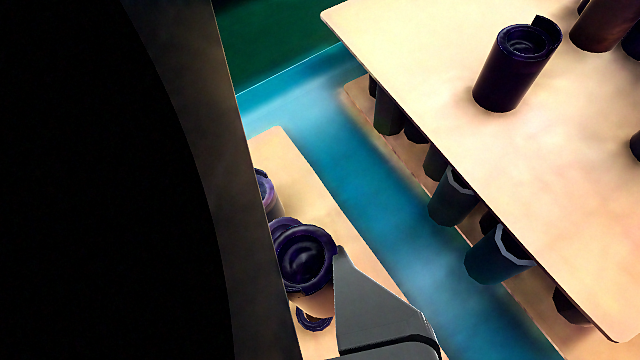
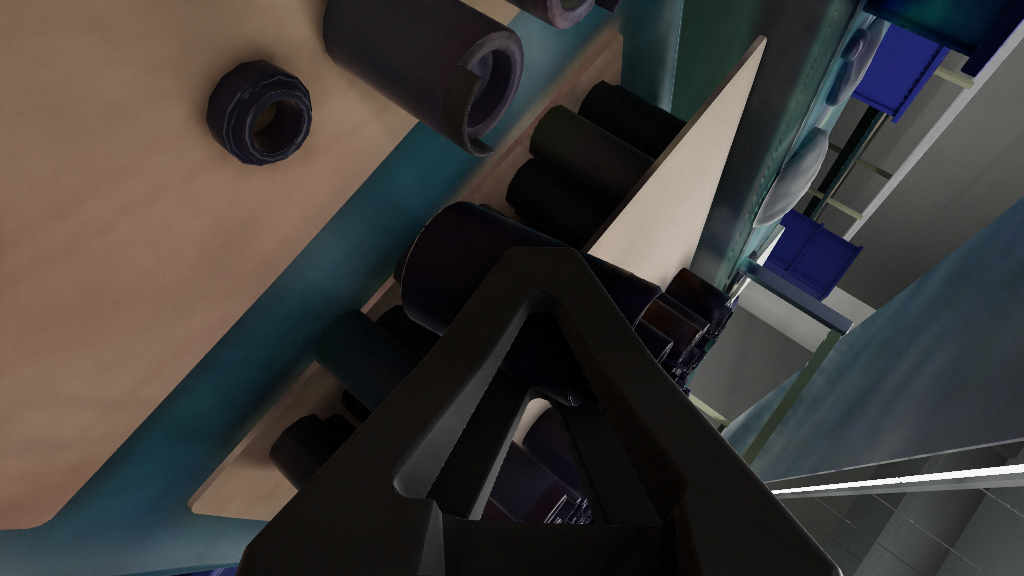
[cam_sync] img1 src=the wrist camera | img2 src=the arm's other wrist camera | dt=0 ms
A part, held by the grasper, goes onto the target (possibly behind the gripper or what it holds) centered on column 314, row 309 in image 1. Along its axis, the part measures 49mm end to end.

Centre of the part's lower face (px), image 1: [323, 286]
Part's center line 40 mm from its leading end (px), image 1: [302, 260]
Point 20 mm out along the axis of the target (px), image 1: [310, 305]
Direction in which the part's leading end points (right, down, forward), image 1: [0.23, 0.53, 0.82]
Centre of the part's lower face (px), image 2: [442, 261]
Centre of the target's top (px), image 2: [279, 127]
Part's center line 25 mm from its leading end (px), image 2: [532, 306]
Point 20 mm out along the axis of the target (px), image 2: [333, 168]
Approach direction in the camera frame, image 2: [-0.76, -0.56, 0.33]
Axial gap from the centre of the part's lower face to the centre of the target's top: 51 mm
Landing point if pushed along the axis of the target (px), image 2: [299, 154]
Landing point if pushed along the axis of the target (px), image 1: [329, 300]
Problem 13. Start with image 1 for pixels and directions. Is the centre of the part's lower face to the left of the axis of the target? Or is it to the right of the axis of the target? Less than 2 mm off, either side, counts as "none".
Right
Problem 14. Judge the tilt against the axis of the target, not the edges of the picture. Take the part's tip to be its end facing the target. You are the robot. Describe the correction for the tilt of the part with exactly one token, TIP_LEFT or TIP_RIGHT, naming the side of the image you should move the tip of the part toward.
TIP_LEFT
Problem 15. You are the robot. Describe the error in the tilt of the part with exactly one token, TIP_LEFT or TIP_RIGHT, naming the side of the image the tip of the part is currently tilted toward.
TIP_RIGHT
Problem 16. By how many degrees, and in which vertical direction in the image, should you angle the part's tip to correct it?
5° up
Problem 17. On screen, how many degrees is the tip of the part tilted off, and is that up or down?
5°, down
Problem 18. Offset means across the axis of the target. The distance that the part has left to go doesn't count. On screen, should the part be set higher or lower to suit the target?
lower
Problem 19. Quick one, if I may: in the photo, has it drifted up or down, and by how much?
Up, 5 mm
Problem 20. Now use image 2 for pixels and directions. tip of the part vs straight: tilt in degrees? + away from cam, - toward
+3°
